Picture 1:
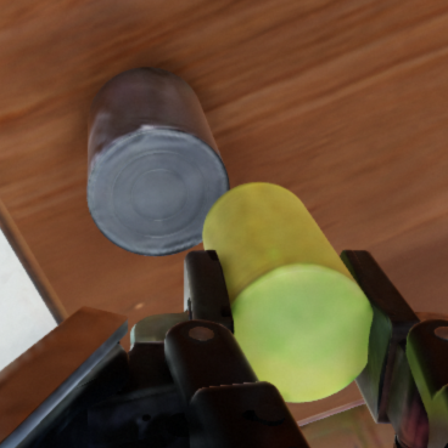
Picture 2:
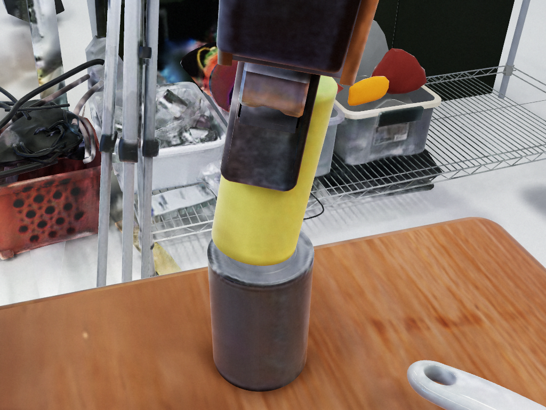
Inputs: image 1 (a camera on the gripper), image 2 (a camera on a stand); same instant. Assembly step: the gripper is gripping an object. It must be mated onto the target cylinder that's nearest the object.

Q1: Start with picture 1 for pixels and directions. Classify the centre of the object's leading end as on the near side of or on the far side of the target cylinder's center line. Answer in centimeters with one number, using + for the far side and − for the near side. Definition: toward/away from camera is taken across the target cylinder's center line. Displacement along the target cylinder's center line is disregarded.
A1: 0.71
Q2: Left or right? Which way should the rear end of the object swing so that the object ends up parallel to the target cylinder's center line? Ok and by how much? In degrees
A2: right, 0.8 degrees
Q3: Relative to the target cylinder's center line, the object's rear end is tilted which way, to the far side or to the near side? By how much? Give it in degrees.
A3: near side, 10.3 degrees
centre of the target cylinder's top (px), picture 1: (158, 195)
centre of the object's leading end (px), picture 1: (256, 232)
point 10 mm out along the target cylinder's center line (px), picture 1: (161, 211)
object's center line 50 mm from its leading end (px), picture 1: (291, 314)
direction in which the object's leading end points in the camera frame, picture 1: [0.01, -0.29, 0.96]
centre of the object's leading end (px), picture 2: (253, 239)
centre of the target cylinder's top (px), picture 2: (260, 249)
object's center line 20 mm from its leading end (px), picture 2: (264, 191)
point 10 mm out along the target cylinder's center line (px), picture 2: (261, 229)
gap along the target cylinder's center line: 2.41 cm
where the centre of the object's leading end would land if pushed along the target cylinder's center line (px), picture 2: (253, 291)
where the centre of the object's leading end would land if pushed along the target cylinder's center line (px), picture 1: (240, 193)
